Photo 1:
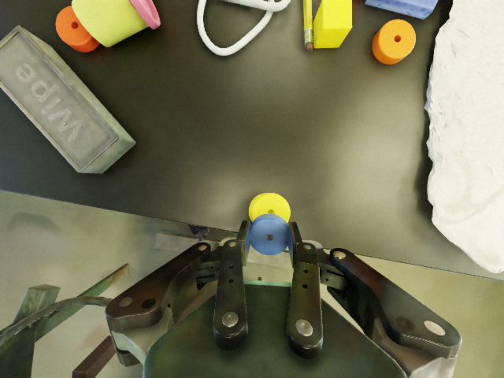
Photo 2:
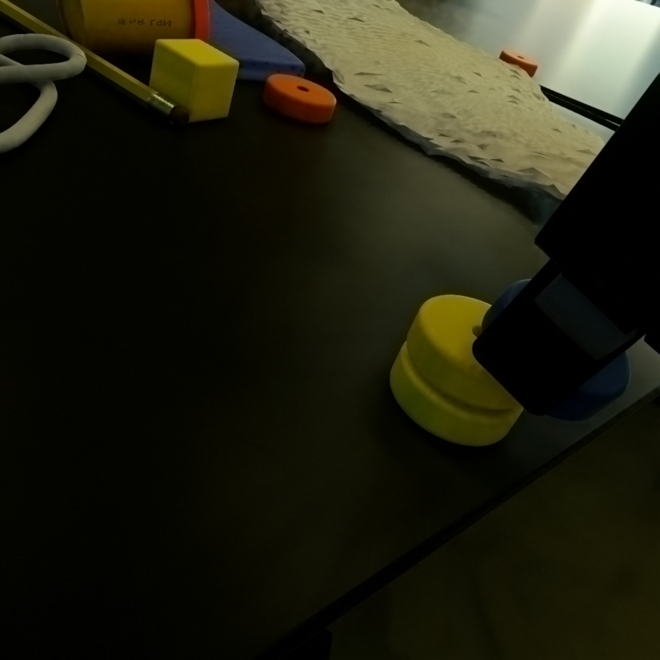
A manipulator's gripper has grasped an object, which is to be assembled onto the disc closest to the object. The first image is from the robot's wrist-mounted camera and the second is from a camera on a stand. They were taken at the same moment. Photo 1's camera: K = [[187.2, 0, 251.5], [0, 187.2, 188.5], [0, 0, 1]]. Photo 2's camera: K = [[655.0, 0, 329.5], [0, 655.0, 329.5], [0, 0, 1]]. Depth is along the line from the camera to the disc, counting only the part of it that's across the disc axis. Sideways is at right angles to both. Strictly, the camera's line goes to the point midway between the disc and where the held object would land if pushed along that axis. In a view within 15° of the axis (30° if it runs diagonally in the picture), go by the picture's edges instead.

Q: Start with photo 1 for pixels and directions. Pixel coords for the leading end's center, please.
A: (269, 231)

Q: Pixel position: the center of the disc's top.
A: (271, 213)

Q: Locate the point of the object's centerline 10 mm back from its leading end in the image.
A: (269, 236)

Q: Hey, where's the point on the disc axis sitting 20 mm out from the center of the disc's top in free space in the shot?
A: (273, 217)

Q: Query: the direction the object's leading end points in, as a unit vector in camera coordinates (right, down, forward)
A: [0.09, -0.25, 0.96]

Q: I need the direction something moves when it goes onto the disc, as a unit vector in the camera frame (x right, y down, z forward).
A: [-0.01, -0.05, 1.00]

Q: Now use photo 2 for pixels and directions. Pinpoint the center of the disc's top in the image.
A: (483, 333)

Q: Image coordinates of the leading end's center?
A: (541, 360)

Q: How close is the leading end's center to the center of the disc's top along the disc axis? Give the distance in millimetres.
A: 4.3 mm

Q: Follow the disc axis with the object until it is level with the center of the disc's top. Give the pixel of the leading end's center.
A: (533, 372)

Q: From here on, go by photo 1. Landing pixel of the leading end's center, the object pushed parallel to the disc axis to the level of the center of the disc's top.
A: (268, 230)

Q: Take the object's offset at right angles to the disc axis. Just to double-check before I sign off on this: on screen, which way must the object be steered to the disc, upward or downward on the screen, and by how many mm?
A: Upward, 16.2 mm

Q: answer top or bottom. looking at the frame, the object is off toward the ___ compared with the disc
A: bottom

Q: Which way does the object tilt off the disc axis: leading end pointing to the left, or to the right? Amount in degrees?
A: 6 deg right

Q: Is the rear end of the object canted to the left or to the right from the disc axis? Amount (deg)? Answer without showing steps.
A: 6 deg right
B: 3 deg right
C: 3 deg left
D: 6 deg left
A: D

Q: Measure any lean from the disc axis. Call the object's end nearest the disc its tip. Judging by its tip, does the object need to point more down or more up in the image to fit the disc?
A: down

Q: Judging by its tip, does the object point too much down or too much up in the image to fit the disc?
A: up
